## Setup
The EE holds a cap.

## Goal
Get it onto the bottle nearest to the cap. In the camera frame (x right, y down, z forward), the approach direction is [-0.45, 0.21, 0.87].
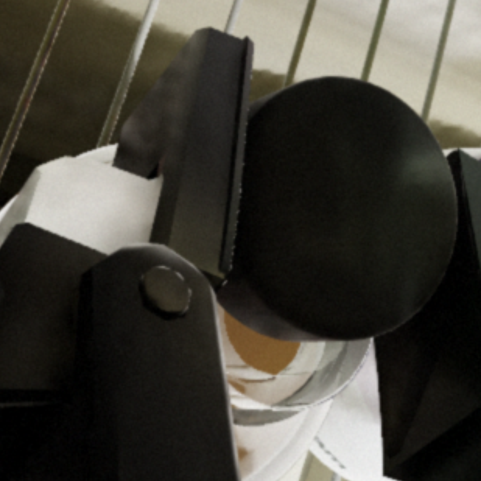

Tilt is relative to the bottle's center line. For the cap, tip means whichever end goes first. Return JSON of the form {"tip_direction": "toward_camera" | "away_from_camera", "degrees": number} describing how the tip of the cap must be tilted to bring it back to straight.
{"tip_direction": "away_from_camera", "degrees": 3}

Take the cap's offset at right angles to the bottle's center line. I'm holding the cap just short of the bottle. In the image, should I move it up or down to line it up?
down

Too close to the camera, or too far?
Too close.

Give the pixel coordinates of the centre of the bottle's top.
[295, 312]

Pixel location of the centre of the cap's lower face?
[301, 215]

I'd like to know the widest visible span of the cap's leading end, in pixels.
249 px

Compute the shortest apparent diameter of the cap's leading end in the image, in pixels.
221 px

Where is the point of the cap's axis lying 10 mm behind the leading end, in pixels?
[341, 206]

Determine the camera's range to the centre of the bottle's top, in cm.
14.1 cm

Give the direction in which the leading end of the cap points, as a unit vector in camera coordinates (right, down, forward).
[-0.50, 0.19, 0.85]

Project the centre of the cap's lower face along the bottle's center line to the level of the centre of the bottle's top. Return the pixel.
[271, 224]

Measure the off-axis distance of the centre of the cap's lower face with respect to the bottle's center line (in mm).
11.7 mm
